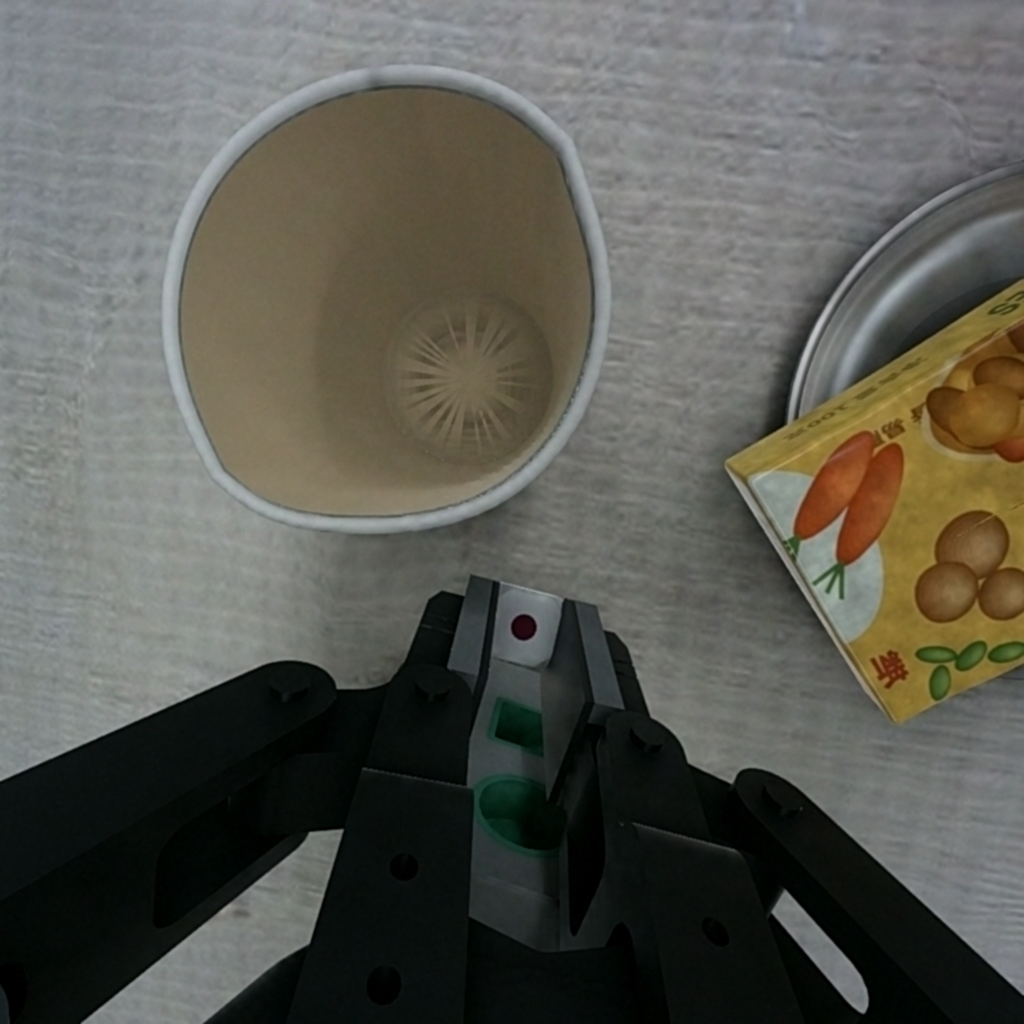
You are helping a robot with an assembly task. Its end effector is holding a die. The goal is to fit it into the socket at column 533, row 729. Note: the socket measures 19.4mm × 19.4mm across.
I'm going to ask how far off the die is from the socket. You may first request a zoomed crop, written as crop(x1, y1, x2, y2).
crop(250, 620, 590, 960)
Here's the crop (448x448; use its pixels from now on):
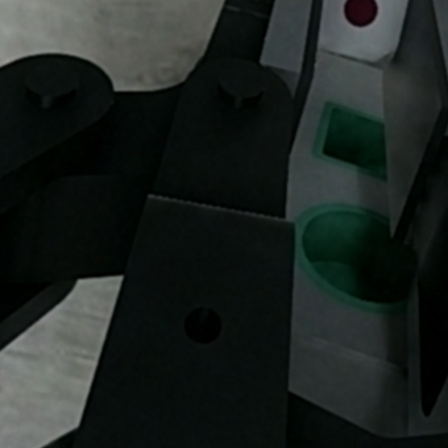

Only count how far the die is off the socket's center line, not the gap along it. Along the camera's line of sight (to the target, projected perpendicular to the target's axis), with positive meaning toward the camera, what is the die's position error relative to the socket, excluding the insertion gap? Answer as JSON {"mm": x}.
{"mm": 15.9}

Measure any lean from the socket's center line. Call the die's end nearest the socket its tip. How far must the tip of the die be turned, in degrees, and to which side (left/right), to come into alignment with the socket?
4 degrees, left

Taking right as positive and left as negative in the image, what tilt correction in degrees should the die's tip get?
-4°

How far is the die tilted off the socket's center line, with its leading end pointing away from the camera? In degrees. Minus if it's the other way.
-13

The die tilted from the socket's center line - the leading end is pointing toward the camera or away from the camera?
Toward

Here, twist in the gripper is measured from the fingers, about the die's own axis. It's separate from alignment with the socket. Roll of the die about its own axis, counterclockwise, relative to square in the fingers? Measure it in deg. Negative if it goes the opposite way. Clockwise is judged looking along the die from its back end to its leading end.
1

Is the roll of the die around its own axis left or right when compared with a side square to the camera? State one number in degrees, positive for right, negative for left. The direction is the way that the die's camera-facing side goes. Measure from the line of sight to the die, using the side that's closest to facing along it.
8

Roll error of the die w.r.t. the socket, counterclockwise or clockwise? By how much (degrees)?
Counterclockwise, 8°

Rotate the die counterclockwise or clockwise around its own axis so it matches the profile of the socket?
Clockwise

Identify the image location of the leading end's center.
[344, 48]

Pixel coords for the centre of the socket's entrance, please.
[373, 144]

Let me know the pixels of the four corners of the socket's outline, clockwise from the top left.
[332, 106], [419, 135], [420, 187], [321, 153]

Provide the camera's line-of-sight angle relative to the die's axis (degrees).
81°

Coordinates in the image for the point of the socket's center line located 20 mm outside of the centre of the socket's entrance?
[403, 52]

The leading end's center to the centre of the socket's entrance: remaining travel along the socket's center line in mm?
23.2 mm

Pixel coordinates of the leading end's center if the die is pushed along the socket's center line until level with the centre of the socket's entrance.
[307, 166]
